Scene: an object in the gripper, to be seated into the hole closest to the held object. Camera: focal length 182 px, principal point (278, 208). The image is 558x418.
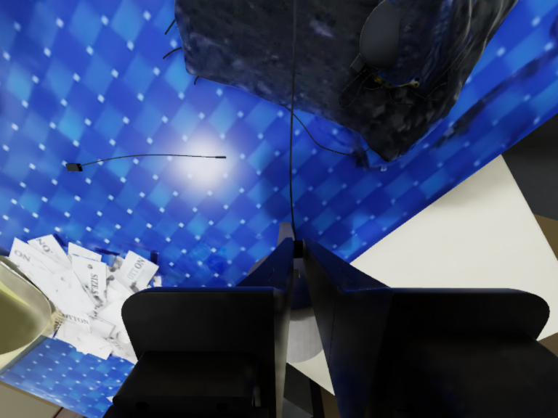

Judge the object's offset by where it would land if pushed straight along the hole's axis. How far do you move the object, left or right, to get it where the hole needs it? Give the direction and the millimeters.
6 mm left
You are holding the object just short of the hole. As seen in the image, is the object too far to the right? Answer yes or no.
Yes
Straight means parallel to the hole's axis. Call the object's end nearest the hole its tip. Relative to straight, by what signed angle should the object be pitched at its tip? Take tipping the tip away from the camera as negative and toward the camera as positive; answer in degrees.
+8°
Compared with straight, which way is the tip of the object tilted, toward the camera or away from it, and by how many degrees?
Away from the camera, 8°
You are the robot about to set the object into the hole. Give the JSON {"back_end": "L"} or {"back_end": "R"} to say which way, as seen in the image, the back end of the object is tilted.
{"back_end": "R"}
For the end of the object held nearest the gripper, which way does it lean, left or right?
right
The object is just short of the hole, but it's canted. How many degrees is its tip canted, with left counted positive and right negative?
+3°
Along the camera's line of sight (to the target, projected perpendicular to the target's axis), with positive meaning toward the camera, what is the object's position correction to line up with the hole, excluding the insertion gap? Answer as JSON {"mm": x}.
{"mm": 2}
